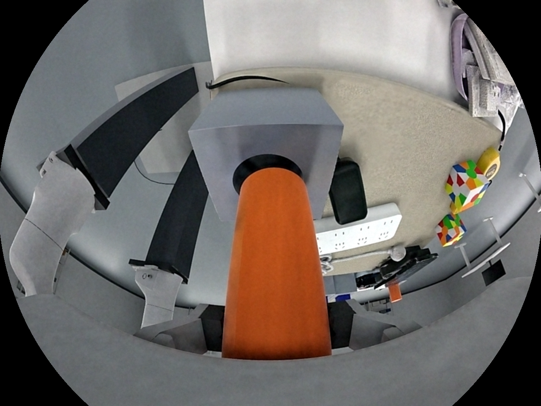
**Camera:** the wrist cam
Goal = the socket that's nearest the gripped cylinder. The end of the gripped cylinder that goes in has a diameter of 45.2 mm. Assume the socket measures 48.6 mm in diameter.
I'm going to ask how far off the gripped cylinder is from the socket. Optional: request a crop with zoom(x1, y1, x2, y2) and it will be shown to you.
zoom(160, 100, 460, 400)
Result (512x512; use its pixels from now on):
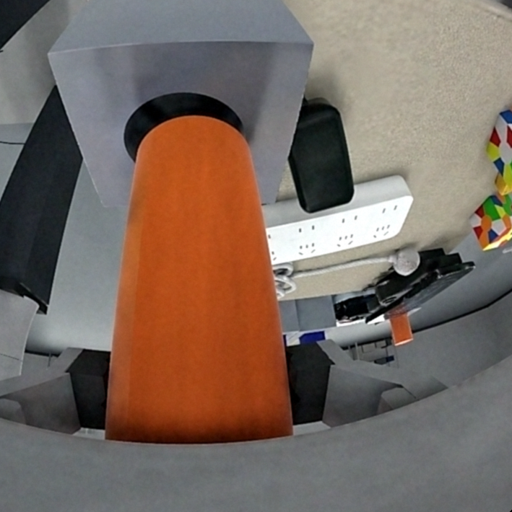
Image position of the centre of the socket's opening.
(184, 142)
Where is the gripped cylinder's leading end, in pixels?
(193, 161)
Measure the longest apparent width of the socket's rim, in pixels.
121
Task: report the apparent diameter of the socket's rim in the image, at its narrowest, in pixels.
89
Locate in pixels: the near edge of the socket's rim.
(183, 91)
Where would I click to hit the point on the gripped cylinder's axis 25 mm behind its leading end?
(195, 210)
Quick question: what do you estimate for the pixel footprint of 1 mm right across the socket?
2.5
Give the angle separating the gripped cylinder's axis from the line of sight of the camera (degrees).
43
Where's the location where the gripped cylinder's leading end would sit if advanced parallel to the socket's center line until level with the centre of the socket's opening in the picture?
(193, 149)
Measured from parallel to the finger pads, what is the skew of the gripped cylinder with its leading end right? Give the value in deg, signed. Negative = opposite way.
0
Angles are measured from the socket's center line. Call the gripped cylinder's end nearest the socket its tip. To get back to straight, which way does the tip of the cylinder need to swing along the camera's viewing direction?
Toward the camera
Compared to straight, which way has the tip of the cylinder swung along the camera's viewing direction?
Away from the camera
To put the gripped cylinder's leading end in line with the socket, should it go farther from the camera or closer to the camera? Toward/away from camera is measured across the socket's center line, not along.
closer
